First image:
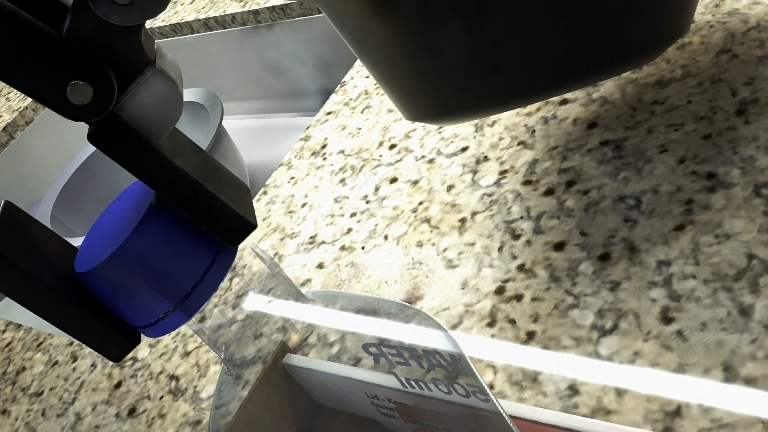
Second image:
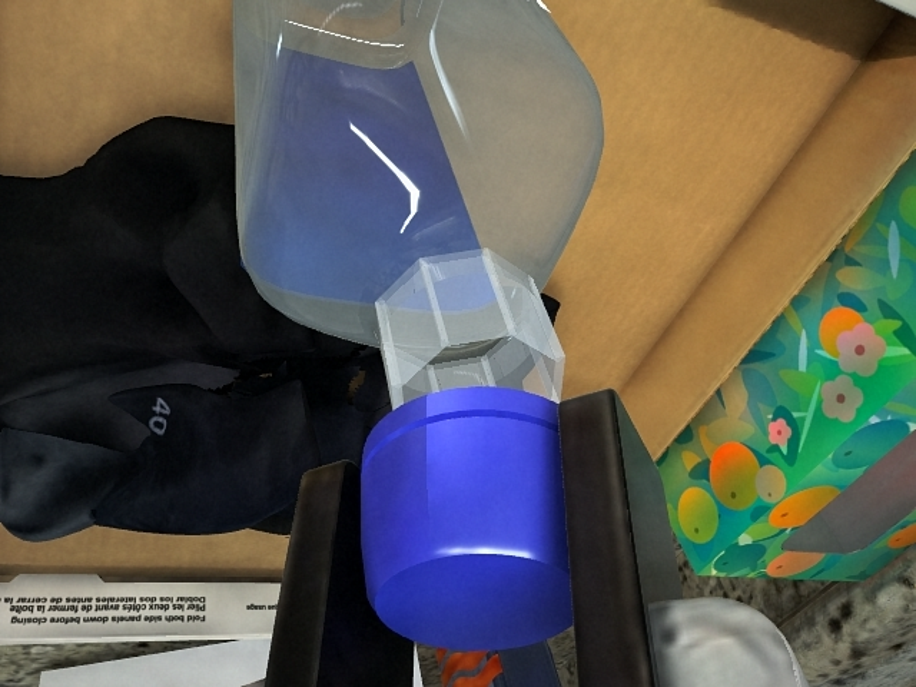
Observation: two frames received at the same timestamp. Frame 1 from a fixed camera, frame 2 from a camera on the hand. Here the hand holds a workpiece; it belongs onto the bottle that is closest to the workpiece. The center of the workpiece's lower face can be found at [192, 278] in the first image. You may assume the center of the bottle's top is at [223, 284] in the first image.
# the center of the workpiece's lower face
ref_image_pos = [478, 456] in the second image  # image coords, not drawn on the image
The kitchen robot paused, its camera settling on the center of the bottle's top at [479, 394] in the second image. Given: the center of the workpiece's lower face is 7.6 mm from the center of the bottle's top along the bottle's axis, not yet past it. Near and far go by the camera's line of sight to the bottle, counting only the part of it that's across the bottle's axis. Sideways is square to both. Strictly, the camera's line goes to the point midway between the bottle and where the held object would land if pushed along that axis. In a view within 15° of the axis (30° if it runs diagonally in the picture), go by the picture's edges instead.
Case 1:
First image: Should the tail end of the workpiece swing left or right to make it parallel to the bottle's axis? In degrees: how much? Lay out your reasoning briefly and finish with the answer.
Leading end at [192, 278]
20 mm back along its center line: [121, 226]
If it were straight, that would be at [135, 218]
The difference has a component of 15.4 px left
At about 4.92 px/mm, that's 15.4 / 4.92 = 3.1 mm
Its tail end leans asin(3.1 / 20) = 9° that way, so its leading end points right
Final answer: right, 9 degrees
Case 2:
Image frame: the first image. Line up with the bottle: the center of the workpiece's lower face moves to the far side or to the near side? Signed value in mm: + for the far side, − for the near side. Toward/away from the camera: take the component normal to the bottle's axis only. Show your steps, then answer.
The first image: leading end at [192, 278], bottle at [223, 284]
The second image: leading end at [478, 456], bottle at [479, 394]
Let g be the gap along the axis, d the offset away from the first image's camera, and s the offset to the right in the first image
s ≈ -4.1 mm
In the first image it looks 5.5 mm out along the axis: 0.84 g + 0.54 d + 0.01 s = 5.5
In the second image it looks 8.1 mm out along the axis: 0.77 g - 0.54 d - 0.35 s = 8.1
Solving: g = 7.6 mm, d = -1.5 mm
Final answer: 1.5
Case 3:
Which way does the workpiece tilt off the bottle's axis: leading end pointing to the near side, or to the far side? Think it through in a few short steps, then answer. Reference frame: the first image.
If it were straight, the workpiece would be seen about 59° from end-on
It's seen about 67° from end-on
Its tail end leans 67 - 59 = 8° to the far side, so its leading end points to the near side
Final answer: near side
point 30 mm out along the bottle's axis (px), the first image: [141, 195]
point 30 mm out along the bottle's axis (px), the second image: [537, 589]
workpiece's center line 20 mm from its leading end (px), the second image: [480, 594]
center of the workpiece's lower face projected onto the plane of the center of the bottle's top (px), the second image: [466, 414]
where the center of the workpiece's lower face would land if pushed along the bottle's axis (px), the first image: [212, 299]
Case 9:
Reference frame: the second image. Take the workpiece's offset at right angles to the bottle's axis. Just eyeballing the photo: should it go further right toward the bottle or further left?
It should go further right.
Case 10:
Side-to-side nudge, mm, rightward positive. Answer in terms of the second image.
2.5 mm
